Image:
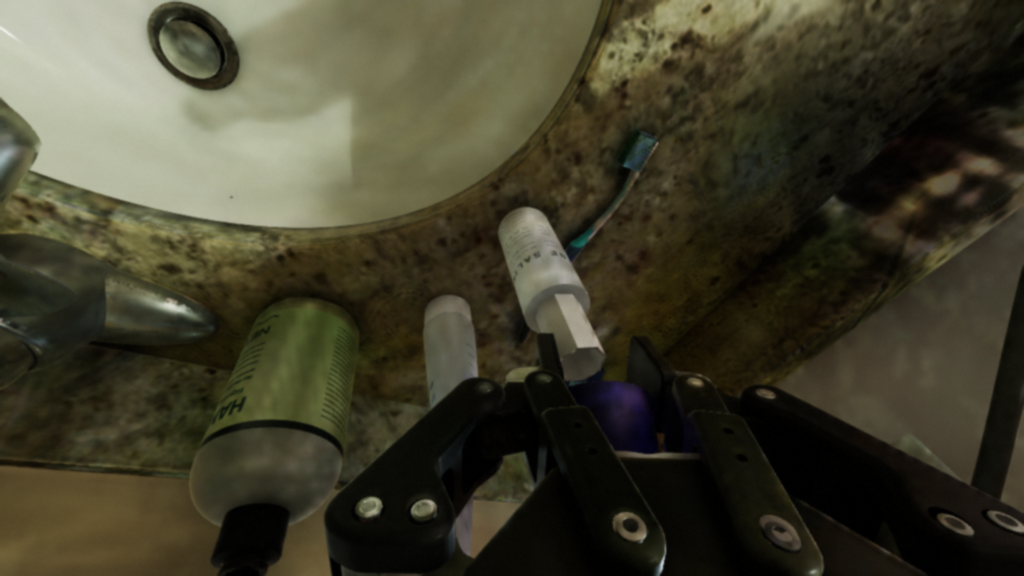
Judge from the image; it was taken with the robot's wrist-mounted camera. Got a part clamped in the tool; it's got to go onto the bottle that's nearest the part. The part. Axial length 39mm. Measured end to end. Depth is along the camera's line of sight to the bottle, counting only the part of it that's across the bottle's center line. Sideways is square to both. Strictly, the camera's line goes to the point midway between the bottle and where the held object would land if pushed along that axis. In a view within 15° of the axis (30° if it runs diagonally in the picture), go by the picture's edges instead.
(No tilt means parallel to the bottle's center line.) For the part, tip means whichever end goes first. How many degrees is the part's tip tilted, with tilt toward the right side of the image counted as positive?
17°
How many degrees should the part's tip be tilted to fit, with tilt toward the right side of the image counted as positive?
-17°
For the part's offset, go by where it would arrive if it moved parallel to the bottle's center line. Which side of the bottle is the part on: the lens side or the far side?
the lens side
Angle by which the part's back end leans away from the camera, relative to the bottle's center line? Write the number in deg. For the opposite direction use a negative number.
9
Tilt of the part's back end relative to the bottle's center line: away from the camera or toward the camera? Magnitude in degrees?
away, 9 degrees
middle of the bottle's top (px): (581,364)
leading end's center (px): (600,399)
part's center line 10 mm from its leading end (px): (603,426)
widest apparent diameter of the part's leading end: 97 px
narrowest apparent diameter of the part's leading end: 35 px
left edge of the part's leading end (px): (554,403)
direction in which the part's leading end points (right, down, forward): [0.03, -0.80, 0.60]
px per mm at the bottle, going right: 2.3
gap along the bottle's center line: 26.7 mm
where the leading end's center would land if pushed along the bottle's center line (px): (577,347)
